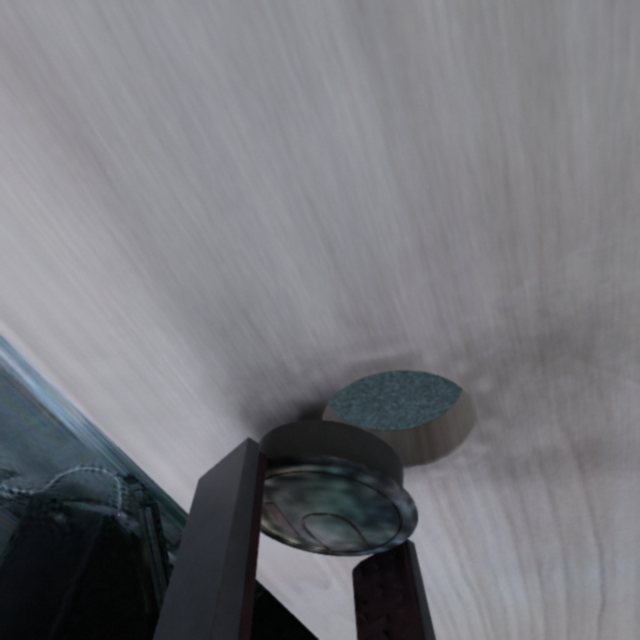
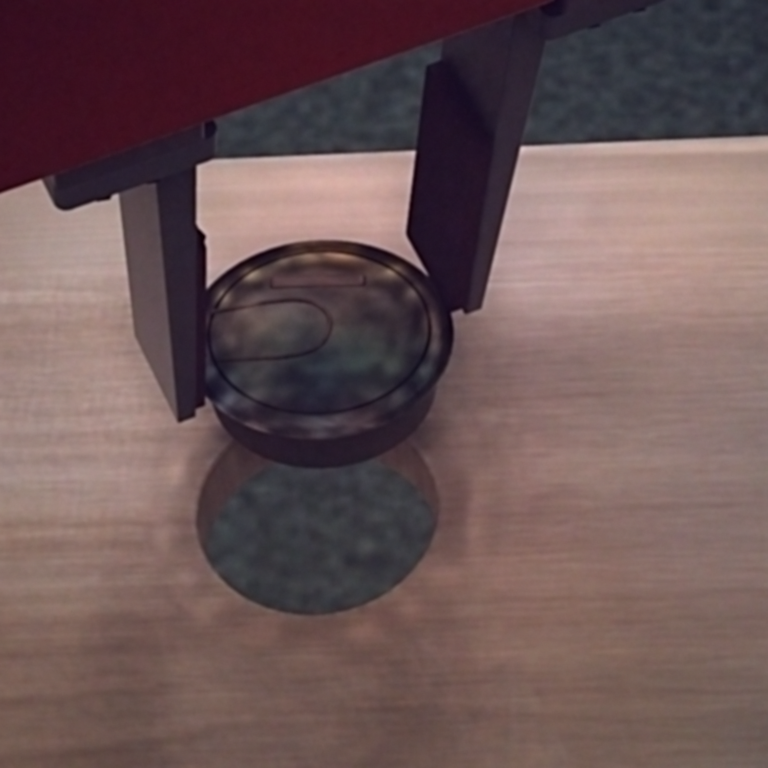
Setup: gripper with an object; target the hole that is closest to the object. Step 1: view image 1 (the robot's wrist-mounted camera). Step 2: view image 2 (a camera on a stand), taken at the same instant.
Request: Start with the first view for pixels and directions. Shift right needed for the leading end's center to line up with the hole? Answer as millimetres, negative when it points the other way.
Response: 20.8
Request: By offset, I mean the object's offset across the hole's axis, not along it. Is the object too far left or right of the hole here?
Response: left
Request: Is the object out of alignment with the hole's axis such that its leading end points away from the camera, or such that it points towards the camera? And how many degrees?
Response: Towards, 1°
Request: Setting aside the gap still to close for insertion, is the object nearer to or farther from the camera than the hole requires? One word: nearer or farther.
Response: farther
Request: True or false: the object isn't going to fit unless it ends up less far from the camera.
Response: True
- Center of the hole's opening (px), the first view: [397, 425]
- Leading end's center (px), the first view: [328, 466]
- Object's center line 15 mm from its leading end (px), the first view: [321, 515]
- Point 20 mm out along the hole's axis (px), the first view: [405, 485]
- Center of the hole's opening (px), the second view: [316, 508]
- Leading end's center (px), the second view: [323, 382]
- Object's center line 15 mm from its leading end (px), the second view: [319, 327]
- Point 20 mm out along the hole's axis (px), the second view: [307, 449]
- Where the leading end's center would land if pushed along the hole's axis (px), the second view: [328, 413]
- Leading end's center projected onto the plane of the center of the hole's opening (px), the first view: [328, 436]
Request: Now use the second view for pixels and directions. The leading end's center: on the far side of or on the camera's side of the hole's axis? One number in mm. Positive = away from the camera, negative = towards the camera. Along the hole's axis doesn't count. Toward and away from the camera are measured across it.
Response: 20.6
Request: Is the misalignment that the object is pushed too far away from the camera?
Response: Yes
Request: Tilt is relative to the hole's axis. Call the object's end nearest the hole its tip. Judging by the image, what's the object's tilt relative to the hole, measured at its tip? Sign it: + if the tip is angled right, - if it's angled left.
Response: -2°
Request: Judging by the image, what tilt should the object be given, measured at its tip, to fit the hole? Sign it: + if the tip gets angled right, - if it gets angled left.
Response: 2°
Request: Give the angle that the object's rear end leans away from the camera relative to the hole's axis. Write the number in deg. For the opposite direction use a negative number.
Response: 7
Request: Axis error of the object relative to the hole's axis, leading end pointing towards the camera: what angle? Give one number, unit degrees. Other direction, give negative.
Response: 7
